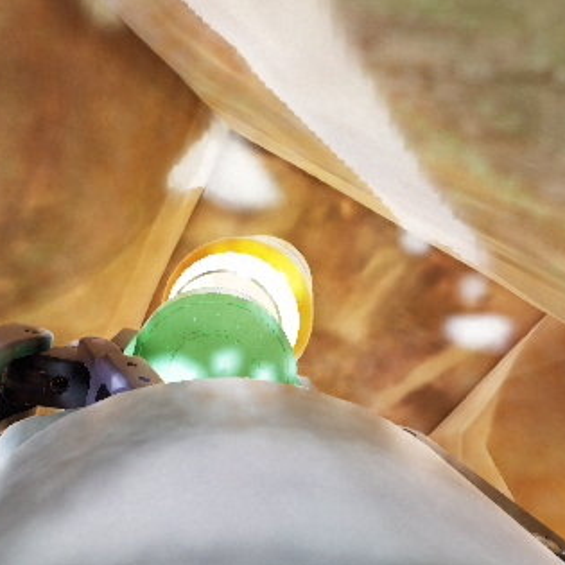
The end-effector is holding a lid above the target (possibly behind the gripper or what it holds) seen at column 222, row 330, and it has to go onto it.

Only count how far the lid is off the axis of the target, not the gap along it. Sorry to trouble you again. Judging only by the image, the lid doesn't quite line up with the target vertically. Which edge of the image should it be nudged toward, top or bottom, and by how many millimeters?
Top, 10.5 mm

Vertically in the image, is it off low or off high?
Low

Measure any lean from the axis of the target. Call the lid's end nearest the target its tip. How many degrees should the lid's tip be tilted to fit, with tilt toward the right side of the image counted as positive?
13°

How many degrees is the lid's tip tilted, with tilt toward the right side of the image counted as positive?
-13°

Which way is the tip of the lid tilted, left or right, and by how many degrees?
Left, 13 degrees
